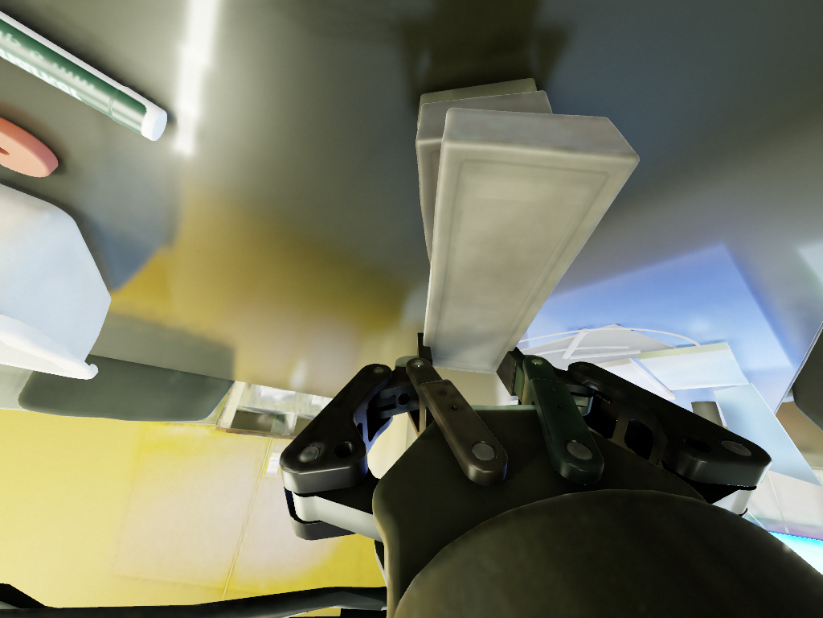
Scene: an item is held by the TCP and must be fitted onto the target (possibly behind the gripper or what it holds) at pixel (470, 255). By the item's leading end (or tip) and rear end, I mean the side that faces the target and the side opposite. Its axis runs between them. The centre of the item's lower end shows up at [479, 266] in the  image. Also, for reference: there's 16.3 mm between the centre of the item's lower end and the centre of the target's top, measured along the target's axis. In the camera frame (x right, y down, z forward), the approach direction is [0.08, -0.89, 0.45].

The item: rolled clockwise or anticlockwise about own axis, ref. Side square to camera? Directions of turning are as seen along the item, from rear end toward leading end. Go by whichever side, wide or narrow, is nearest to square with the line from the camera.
clockwise

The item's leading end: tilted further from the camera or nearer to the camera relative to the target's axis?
further

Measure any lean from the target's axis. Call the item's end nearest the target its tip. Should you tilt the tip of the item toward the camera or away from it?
toward

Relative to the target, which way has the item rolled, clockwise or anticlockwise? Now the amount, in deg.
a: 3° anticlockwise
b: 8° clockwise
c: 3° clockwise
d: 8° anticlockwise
b

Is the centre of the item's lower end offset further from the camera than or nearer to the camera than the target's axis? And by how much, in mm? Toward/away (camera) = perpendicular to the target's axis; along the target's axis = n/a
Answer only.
nearer, 11 mm

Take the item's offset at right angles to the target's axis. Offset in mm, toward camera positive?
11 mm

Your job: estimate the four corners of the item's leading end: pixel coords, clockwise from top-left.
[447, 105], [610, 115], [494, 339], [423, 331]

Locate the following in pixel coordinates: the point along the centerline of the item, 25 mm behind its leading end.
[482, 307]

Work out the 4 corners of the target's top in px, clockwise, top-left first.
[411, 141], [558, 126], [499, 309], [434, 309]

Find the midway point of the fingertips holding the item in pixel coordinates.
[458, 346]

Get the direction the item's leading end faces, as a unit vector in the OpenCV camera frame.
[0.11, -0.79, 0.60]

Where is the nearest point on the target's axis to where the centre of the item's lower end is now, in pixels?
[471, 280]

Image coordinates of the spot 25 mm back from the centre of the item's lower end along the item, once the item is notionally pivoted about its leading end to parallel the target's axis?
[481, 312]

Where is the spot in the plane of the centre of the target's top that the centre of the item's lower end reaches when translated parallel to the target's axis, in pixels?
[478, 241]
